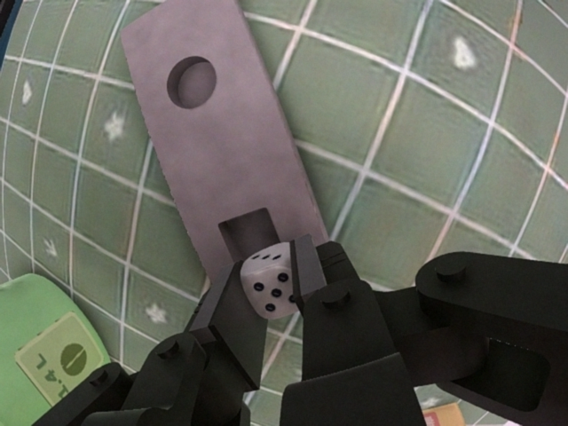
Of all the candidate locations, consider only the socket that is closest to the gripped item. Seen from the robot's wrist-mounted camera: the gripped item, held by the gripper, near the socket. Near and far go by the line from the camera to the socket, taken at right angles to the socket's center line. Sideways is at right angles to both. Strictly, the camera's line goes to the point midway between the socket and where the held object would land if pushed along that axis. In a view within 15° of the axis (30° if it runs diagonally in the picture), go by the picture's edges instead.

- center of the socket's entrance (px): [251, 240]
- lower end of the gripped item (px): [278, 268]
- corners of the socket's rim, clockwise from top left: [216, 223], [266, 206], [286, 257], [237, 271]
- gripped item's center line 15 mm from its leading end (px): [276, 289]
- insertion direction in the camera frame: [0.11, -0.25, 0.96]
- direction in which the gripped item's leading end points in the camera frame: [0.01, -0.23, 0.97]
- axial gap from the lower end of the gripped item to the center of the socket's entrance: 19 mm
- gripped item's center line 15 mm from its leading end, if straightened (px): [271, 290]
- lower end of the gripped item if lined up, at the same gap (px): [239, 258]
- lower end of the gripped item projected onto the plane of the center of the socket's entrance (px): [284, 248]
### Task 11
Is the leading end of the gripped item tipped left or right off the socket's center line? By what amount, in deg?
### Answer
left, 5°
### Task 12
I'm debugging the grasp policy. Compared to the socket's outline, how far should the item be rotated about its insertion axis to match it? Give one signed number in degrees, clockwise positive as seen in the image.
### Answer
4°
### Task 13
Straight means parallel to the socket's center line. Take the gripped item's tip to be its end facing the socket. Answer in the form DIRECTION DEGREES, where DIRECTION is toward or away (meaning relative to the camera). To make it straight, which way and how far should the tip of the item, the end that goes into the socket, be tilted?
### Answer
toward 4
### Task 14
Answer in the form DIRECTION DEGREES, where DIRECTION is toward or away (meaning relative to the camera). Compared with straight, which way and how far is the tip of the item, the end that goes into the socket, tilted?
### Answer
away 4
